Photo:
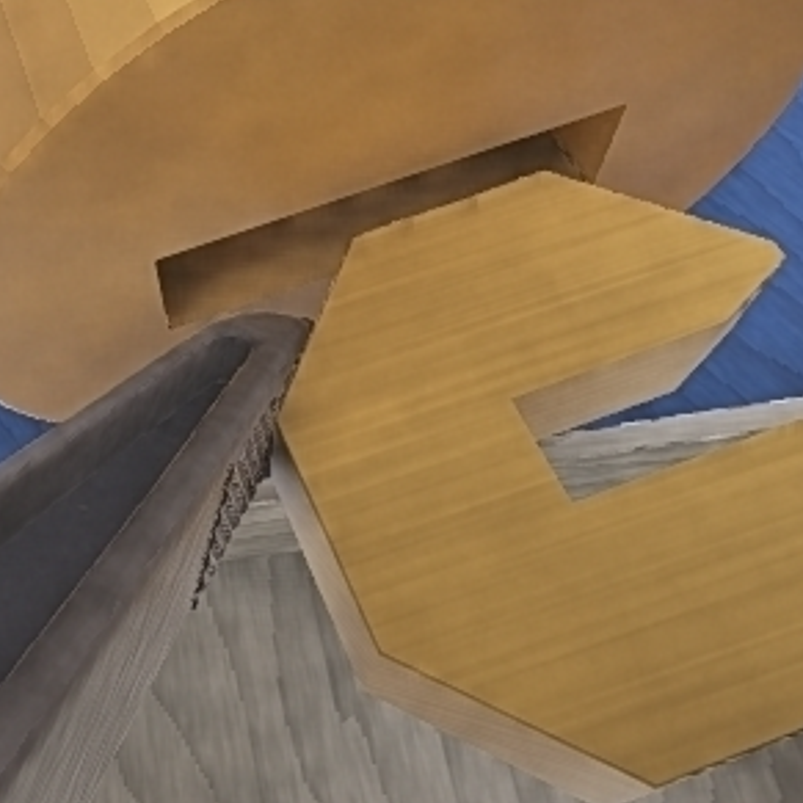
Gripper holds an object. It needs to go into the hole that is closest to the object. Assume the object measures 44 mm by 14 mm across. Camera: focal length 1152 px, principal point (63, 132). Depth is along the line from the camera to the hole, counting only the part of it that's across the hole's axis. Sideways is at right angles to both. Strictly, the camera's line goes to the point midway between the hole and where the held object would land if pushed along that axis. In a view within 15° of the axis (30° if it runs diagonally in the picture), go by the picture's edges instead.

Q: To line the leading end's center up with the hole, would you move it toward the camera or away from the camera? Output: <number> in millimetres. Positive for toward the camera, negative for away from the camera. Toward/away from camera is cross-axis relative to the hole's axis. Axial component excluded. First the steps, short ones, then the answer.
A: Leading end at (438, 241), hole at (386, 222)
Gap along the axis ≈ 4.4 mm
Pushed straight in, it lands at (417, 203)
Its miss has a component of 3.5 px toward the camera
Scale that way ≈ 4.55 px/mm
Offset = 3.5 / 4.55 = 0.8 mm
So: -0.8

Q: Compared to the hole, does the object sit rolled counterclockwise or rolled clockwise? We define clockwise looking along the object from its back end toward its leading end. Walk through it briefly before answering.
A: Across its leading end, its midline runs from (331, 279) to (544, 204)
Matched to the hole, that would run from (331, 281) to (545, 202)
So it's rolled about 2° clockwise
So: Clockwise

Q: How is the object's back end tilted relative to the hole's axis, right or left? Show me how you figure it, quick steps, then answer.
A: Leading end at (438, 241)
30 mm back along its center line: (629, 558)
If it were straight, that would be at (617, 564)
The difference has a component of 13.5 px right
At about 13.52 px/mm, that's 13.5 / 13.52 = 1.0 mm
Its back end leans asin(1.0 / 30) = 2° that way, so its leading end points left
So: Right

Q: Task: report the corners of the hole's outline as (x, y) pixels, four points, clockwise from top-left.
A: (154, 260), (627, 102), (591, 188), (168, 330)

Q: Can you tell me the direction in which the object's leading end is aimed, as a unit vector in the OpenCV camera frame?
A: [-0.30, -0.75, 0.59]
